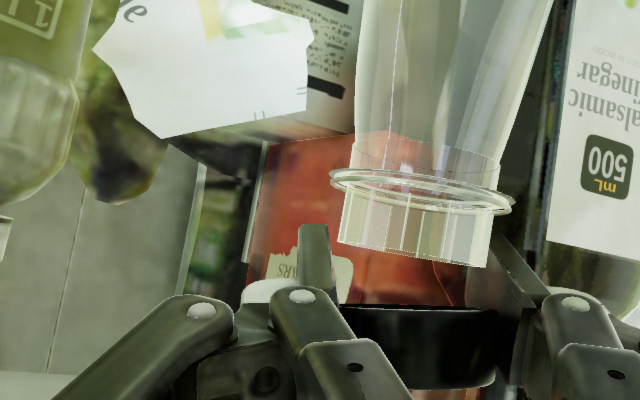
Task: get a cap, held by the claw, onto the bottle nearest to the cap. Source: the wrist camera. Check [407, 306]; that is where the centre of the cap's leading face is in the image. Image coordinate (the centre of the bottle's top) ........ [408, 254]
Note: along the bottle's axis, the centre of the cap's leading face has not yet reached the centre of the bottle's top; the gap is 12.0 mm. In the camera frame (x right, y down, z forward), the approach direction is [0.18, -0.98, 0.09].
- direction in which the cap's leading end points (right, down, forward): [0.03, -0.99, 0.12]
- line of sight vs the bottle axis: 88°
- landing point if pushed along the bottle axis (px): [415, 255]

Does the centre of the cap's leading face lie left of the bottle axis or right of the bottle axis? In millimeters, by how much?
right, 1.6 mm

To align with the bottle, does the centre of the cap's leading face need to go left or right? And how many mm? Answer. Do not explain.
left, 1.6 mm

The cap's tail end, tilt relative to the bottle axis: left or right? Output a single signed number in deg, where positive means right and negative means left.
9

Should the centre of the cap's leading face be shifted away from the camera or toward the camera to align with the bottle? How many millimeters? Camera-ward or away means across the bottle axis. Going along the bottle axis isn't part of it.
Unclear from this view: probably between 7.0 mm toward and 23.0 mm away. A closer look or another angle would help.

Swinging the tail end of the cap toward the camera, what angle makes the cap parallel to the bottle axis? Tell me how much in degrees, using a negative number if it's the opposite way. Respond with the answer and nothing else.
-1
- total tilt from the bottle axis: 9°
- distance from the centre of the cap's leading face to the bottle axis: 1.6 mm
